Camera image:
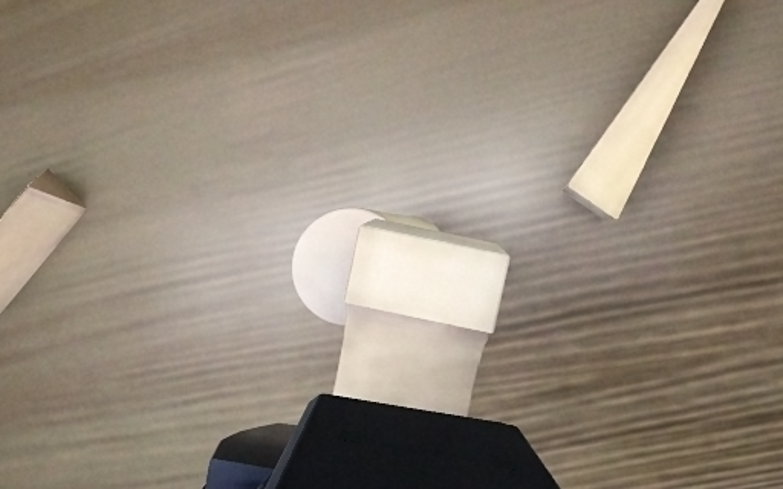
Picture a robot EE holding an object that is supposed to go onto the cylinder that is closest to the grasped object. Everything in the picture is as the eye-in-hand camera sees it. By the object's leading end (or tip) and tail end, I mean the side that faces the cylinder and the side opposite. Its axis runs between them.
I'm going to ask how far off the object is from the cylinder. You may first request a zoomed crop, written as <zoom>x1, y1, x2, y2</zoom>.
<zoom>200, 39, 650, 489</zoom>
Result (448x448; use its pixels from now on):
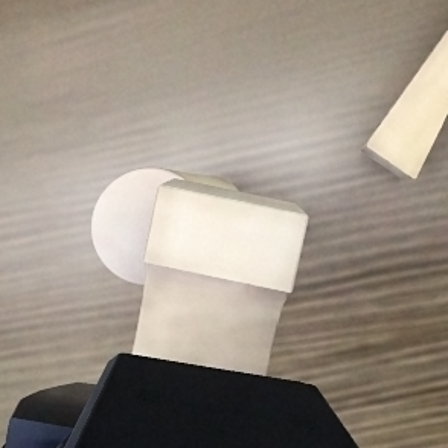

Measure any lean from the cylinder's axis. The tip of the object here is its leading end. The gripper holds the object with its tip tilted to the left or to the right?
The tip is tilted to the left.

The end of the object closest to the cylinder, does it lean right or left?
It leans left.

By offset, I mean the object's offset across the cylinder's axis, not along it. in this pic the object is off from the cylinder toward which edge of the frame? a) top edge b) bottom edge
b

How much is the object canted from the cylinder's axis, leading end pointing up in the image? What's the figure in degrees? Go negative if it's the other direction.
3

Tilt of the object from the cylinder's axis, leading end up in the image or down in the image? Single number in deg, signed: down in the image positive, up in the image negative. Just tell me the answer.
-3
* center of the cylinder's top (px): (147, 227)
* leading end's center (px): (207, 319)
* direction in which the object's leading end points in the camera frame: [0.07, -0.07, 1.00]

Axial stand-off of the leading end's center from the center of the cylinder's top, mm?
Hard to tell when looking along the axis: about 0 to 12 mm. A look from the side would settle it.
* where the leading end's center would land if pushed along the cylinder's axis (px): (211, 315)
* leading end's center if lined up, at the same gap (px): (141, 228)
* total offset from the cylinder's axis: 26.4 mm
